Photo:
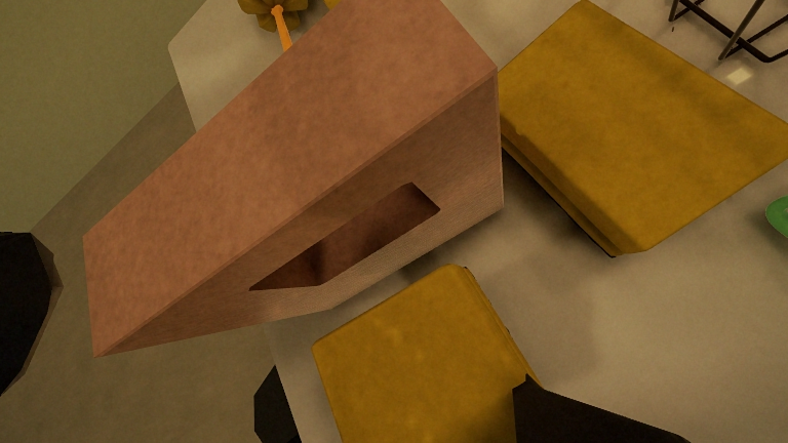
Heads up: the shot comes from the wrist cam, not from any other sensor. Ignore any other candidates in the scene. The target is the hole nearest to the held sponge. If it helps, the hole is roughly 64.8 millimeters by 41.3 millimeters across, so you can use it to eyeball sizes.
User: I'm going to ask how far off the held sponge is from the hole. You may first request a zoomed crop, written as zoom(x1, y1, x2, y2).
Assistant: zoom(170, 23, 590, 443)
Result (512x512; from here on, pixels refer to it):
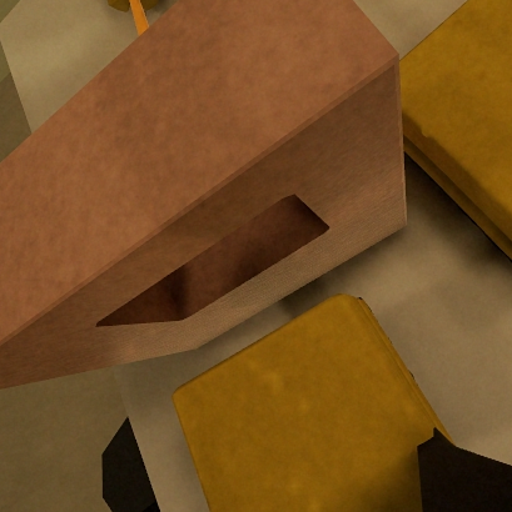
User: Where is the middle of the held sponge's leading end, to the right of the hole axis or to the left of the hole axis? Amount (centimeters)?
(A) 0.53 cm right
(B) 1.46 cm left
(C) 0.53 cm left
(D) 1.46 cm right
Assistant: A
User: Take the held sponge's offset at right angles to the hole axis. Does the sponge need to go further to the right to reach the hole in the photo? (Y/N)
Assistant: N
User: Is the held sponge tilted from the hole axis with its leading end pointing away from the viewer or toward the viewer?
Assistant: Away
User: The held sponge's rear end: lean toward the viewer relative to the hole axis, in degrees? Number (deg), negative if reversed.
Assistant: 3
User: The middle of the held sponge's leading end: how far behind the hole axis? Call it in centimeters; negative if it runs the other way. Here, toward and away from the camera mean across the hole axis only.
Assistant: 2.32
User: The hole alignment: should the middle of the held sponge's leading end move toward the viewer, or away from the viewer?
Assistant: Toward
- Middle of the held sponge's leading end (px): (274, 339)
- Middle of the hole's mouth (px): (224, 272)
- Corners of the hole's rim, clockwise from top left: (89, 327), (292, 191), (331, 228), (183, 320)
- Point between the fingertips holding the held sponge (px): (349, 482)
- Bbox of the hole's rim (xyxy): [89, 191, 331, 327]
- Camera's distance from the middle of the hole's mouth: 10.4 cm
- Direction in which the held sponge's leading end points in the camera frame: [-0.44, -0.81, 0.38]
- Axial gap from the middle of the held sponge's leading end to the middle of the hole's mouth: 2.21 cm
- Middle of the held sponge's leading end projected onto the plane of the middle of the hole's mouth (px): (247, 283)
